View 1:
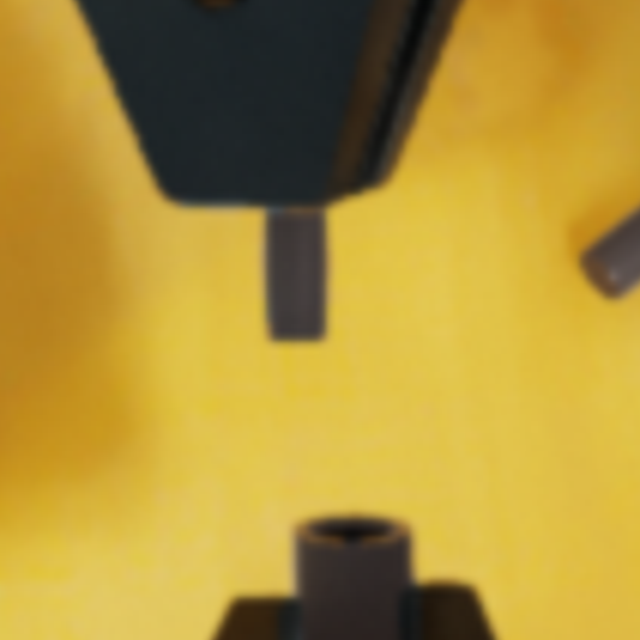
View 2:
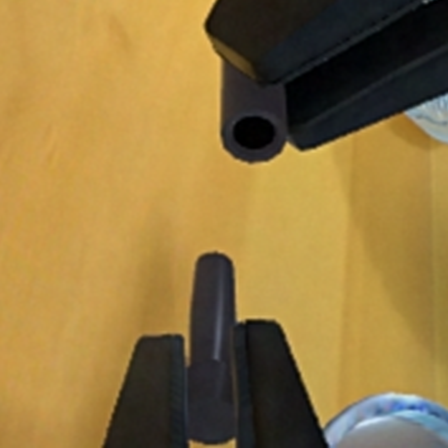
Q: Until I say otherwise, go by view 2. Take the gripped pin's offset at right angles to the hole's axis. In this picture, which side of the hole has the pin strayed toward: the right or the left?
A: It has strayed toward the left.
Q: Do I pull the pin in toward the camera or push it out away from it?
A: Pull it in toward the camera, 7 mm.
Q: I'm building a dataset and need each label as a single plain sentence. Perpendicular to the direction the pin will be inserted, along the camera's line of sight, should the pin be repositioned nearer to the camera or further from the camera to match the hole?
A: It should be repositioned nearer to the camera.
